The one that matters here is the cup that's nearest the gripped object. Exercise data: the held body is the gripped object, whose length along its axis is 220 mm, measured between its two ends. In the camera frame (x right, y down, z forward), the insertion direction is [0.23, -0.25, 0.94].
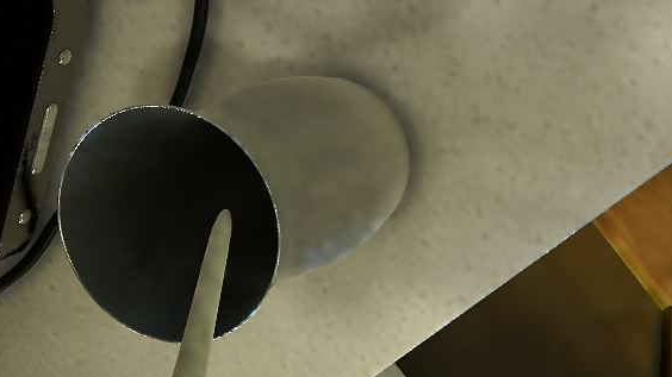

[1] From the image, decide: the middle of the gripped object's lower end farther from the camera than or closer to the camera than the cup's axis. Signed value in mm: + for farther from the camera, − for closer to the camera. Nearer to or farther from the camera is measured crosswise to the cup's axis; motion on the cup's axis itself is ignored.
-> -35
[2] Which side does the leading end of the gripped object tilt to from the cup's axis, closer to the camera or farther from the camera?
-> Farther
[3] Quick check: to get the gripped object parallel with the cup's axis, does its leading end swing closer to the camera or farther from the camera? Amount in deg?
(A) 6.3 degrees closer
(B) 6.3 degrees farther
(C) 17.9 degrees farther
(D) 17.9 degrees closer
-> D
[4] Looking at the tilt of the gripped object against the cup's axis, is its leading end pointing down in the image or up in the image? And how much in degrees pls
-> 15.1 degrees up
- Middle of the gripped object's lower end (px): [225, 212]
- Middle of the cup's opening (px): [165, 228]
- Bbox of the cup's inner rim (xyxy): [60, 107, 277, 341]
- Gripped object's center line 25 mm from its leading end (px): [218, 242]
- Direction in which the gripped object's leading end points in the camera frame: [-0.16, -0.37, 0.92]
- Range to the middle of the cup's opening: 30.6 cm
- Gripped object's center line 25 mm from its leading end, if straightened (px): [182, 231]
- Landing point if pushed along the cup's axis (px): [257, 198]
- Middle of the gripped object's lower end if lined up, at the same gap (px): [128, 243]
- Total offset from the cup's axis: 35 mm
